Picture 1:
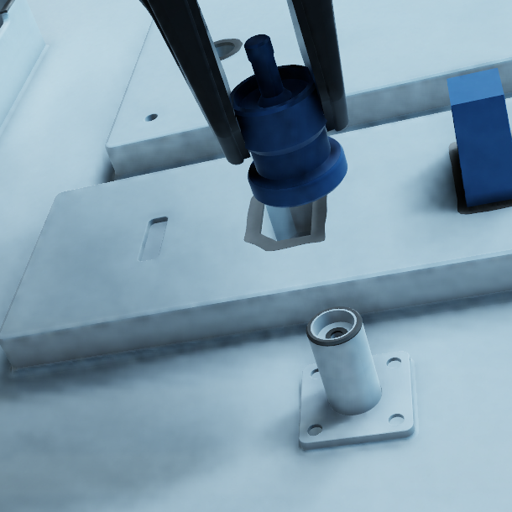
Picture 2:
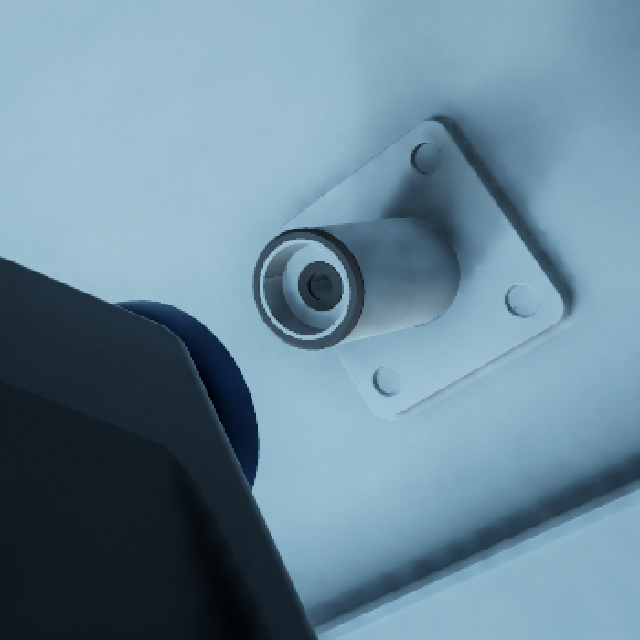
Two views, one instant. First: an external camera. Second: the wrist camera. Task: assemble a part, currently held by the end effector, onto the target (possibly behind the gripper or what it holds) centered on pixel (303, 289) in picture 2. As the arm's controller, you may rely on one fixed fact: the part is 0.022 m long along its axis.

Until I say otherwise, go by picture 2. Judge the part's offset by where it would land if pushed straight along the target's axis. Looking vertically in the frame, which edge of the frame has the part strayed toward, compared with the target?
The bottom edge
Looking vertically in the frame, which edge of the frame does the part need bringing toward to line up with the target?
The top edge
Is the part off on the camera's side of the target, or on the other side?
the camera's side
